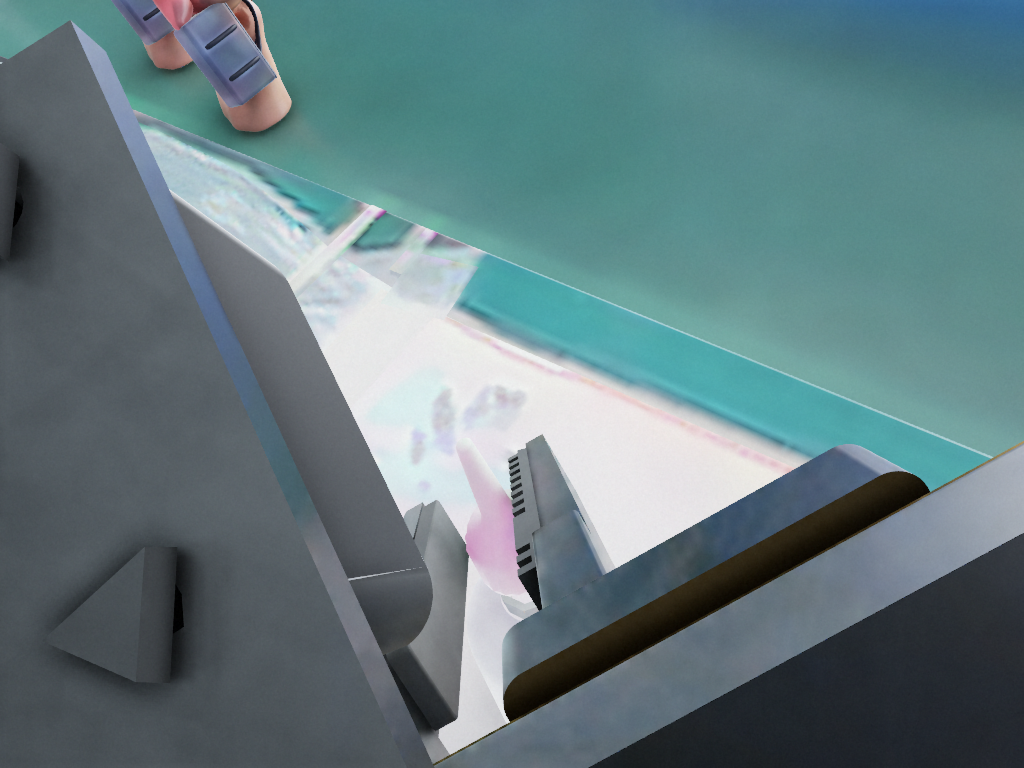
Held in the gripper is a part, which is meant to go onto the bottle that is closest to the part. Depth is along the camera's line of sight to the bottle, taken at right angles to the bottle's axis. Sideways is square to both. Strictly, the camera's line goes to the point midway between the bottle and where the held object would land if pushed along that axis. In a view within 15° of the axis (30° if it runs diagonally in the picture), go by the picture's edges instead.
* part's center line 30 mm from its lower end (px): [469, 462]
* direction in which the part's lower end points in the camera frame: [0.28, 0.65, 0.70]
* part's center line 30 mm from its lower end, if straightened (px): [480, 477]
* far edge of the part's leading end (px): [503, 524]
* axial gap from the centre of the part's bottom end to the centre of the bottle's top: 13.2 mm
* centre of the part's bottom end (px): [520, 557]
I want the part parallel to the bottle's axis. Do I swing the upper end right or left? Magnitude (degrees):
right, 1°
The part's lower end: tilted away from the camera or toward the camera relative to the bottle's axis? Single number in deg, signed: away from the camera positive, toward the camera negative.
-7
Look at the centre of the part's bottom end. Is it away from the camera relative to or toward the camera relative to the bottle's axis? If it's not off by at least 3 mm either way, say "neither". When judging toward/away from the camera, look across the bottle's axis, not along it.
neither
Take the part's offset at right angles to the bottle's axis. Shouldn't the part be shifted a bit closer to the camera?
No
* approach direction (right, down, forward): [0.22, 0.58, 0.78]
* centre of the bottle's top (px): [527, 579]
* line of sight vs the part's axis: 34°
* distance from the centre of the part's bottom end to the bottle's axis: 1.8 mm
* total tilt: 7°
